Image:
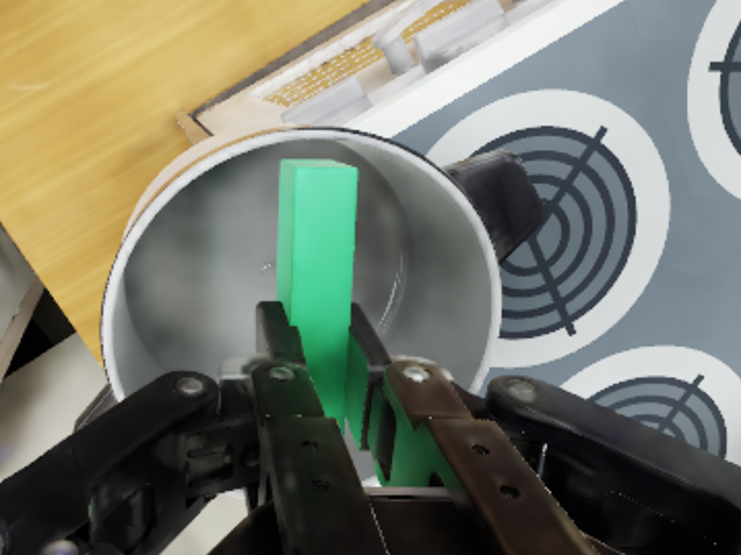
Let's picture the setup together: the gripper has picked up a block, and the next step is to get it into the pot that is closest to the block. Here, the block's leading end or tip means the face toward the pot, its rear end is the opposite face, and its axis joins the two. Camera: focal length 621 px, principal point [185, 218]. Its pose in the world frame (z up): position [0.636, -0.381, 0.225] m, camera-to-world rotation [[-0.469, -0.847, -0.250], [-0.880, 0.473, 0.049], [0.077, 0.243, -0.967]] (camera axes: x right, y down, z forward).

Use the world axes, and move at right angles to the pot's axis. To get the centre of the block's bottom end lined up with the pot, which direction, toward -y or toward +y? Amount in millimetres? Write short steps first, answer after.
Move to the right ≈ 4.7 mm, along [-0.47, -0.88, 0.00]
Move toward the bottom of the picture ≈ 9.2 mm, along [-0.88, 0.47, 0.00]
y: 4.7 × -0.88 + 9.2 × 0.47 = 0.2 mm
Answer: +y, 0.2 mm

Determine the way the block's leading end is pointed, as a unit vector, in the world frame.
[-0.12, -0.04, -0.99]

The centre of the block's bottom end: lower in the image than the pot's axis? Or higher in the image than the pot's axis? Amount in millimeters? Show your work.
Leading end at [300, 315], pot at [307, 331]
Gap along the axis ≈ 8.6 mm
Pushed straight in, it lands at [293, 304]
Its miss has a component of 28.1 px toward the top of the picture
Scale that way ≈ 3.06 px/mm
Offset = 28.1 / 3.06 = 9.2 mm
Answer: higher, 9.2 mm

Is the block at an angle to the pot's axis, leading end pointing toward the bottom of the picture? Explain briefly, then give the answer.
Leading end at [300, 315]
20 mm back along its center line: [313, 340]
If it were straight, that would be at [320, 346]
The difference has a component of 6.1 px toward the top of the picture
At about 3.58 px/mm, that's 6.1 / 3.58 = 1.7 mm
Its rear end leans asin(1.7 / 20) = 5° that way, so its leading end points toward the bottom of the picture
Answer: yes

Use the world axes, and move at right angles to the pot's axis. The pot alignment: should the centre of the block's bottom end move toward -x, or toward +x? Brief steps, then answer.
Move to the right ≈ 4.7 mm, along [-0.47, -0.88, 0.00]
Move toward the bottom of the picture ≈ 9.2 mm, along [-0.88, 0.47, 0.00]
x: 4.7 × -0.47 + 9.2 × -0.88 = -10.3 mm
Answer: -x

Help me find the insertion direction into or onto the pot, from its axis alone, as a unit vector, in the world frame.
[0.00, 0.00, -1.00]

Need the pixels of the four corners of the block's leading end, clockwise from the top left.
[279, 159], [332, 159], [319, 459], [270, 459]

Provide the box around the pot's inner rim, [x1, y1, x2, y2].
[110, 139, 494, 498]

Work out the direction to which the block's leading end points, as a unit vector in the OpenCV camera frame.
[0.01, -0.16, 0.99]

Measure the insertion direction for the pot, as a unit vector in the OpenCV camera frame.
[-0.08, -0.24, 0.97]
